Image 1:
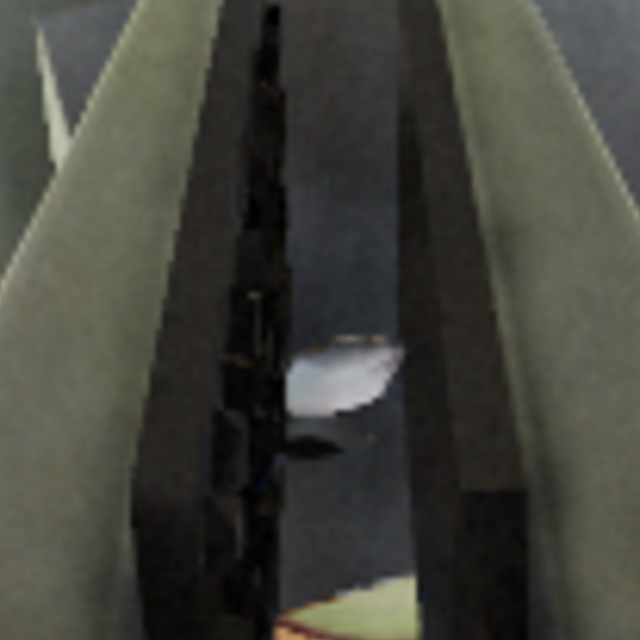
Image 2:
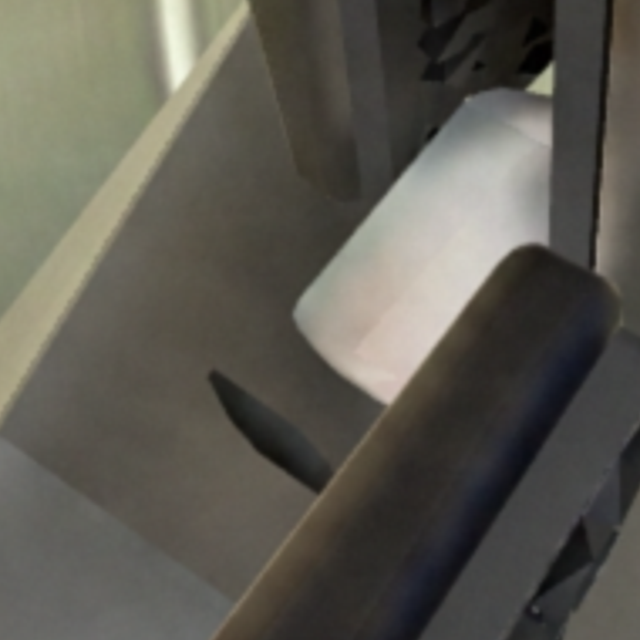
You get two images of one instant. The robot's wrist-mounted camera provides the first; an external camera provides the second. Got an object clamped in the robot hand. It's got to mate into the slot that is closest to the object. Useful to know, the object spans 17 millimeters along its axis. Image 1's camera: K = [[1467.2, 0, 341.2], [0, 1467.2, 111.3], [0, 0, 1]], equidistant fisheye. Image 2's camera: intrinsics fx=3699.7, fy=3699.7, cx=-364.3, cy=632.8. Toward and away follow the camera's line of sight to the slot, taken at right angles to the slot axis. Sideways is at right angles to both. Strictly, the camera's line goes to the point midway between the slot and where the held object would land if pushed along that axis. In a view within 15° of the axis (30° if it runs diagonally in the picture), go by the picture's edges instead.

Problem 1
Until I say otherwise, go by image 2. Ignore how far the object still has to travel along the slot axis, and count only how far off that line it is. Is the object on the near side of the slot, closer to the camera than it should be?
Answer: No
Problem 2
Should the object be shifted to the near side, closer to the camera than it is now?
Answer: Yes
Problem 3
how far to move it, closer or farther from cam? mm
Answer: closer, 2 mm
